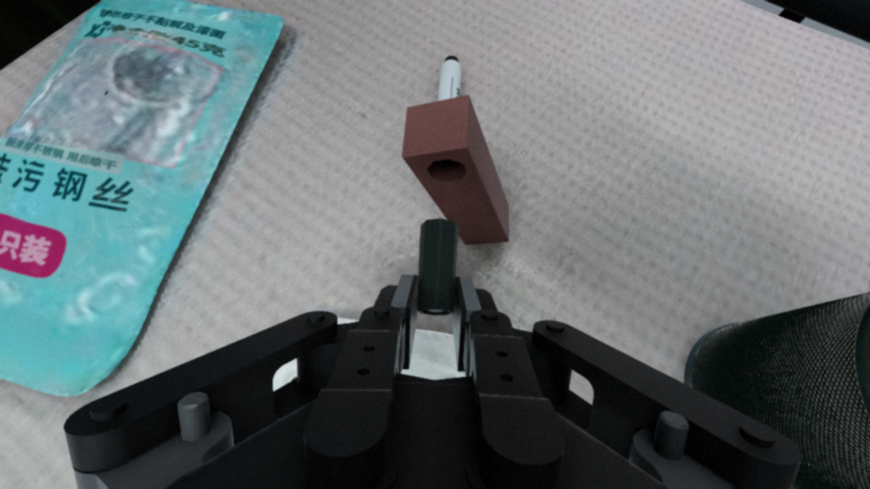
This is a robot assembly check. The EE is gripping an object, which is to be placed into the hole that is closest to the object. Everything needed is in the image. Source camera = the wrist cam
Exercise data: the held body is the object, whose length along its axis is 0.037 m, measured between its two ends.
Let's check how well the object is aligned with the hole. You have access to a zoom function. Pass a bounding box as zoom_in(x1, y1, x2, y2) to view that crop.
zoom_in(330, 120, 570, 360)
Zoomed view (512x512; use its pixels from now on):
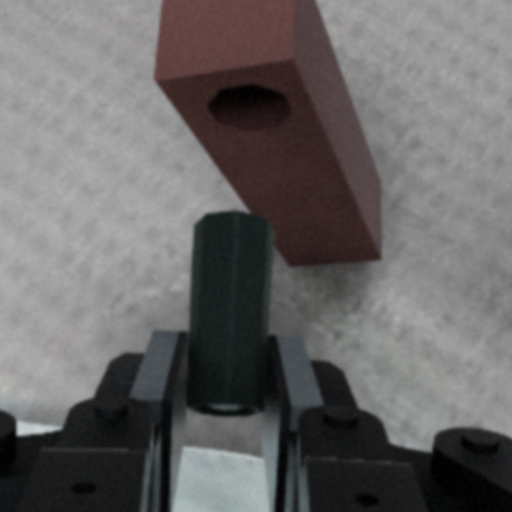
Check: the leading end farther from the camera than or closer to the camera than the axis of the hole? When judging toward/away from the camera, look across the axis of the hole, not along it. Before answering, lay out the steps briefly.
Leading end at (234, 227), hole at (250, 109)
Gap along the axis ≈ 23.3 mm
Pushed straight in, it lands at (240, 125)
Its miss has a component of 17.1 px farther from the camera
Scale that way ≈ 2.62 px/mm
Offset = 17.1 / 2.62 = 6.5 mm
Final answer: Farther
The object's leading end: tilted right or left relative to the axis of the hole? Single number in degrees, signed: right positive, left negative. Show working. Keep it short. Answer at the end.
Leading end at (234, 227)
30 mm back along its center line: (227, 374)
If it were straight, that would be at (224, 374)
The difference has a component of 2.2 px right
At about 5.41 px/mm, that's 2.2 / 5.41 = 0.4 mm
Its rear end leans asin(0.4 / 30) = 1° that way, so its leading end points left
Final answer: -1
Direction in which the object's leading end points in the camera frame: [0.05, -0.93, 0.37]
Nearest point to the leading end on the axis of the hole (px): (244, 213)
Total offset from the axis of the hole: 6.8 mm
